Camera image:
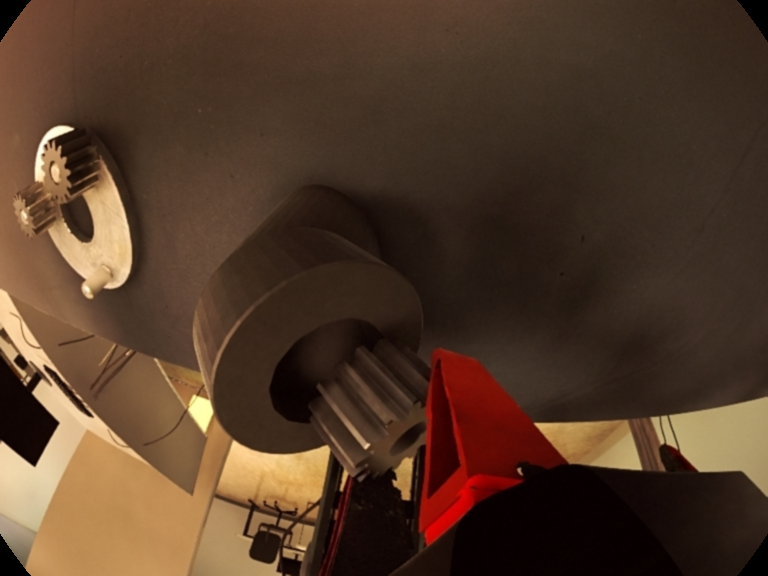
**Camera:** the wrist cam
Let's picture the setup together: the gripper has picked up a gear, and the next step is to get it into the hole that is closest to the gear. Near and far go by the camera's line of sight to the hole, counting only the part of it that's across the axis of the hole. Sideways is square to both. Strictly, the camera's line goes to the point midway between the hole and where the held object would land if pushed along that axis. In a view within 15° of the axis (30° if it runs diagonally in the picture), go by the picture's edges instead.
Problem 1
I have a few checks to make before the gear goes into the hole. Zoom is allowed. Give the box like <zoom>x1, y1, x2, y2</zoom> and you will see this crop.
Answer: <zoom>230, 250, 520, 540</zoom>
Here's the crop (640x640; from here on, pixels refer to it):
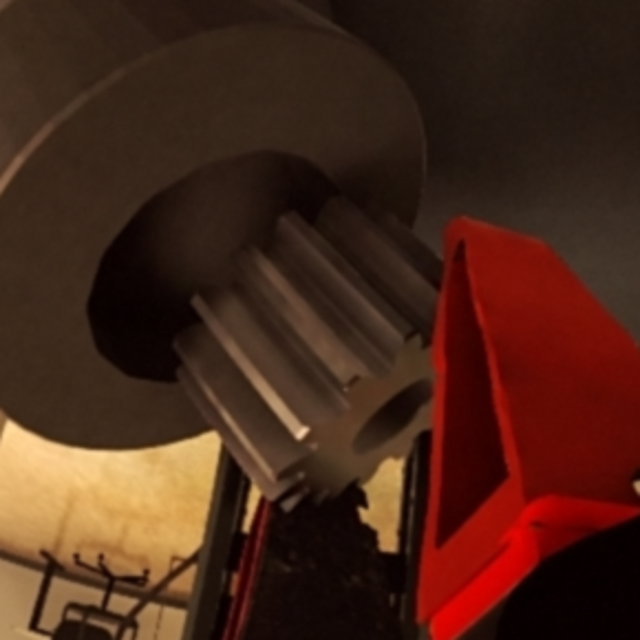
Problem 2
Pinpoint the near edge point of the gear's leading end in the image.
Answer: [240, 240]
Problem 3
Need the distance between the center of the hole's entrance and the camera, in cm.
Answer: 10.3 cm
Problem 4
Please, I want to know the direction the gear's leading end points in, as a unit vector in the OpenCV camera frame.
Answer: [-0.61, -0.48, 0.63]
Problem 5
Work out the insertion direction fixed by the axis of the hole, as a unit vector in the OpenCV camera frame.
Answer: [-0.60, -0.42, 0.68]
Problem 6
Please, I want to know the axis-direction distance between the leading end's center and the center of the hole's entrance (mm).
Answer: 3.0
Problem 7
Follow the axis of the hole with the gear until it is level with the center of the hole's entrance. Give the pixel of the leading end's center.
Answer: [280, 291]
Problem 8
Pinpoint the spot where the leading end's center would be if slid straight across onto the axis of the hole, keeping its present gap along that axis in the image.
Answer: [236, 290]
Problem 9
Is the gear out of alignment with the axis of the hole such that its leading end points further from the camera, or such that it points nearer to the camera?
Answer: Nearer
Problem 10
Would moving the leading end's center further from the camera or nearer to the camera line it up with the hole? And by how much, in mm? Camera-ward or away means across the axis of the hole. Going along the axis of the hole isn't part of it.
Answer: 11.5 mm nearer
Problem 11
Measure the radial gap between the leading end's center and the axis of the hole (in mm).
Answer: 12.5
